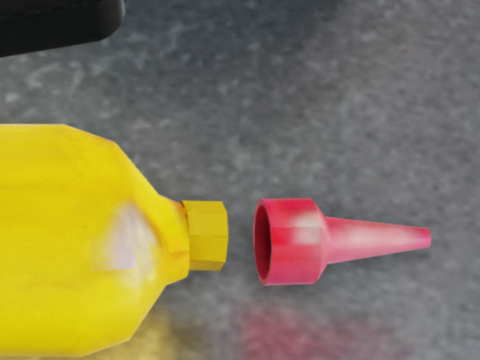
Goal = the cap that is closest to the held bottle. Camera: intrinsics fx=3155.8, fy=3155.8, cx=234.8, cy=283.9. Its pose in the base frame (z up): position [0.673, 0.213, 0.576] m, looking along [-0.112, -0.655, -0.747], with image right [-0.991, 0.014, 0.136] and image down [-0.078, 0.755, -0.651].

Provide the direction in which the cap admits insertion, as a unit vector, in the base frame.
[-0.99, -0.13, 0.01]

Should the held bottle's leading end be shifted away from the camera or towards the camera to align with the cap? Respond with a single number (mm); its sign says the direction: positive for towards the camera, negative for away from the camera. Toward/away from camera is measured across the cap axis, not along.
1.5

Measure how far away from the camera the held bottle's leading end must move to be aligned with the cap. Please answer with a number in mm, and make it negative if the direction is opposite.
-1.5

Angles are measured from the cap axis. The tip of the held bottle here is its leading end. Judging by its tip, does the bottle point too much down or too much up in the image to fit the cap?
down

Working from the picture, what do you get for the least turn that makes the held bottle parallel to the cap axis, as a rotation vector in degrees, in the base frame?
[0, 3, 1]

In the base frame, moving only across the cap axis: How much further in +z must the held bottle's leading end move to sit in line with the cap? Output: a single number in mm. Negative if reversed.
0.1

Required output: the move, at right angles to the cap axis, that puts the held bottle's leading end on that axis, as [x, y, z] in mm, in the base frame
[-0.3, 2.2, 0.1]
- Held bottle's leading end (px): (221, 236)
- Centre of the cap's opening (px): (263, 242)
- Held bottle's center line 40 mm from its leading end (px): (43, 232)
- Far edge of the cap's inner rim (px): (255, 242)
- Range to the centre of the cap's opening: 70.2 cm
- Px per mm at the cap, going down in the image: 4.5
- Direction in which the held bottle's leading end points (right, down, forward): [0.98, 0.02, 0.22]

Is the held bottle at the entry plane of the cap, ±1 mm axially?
No
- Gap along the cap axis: 9.3 mm
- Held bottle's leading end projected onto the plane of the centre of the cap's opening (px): (261, 235)
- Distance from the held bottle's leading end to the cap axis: 2.2 mm
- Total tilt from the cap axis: 3°
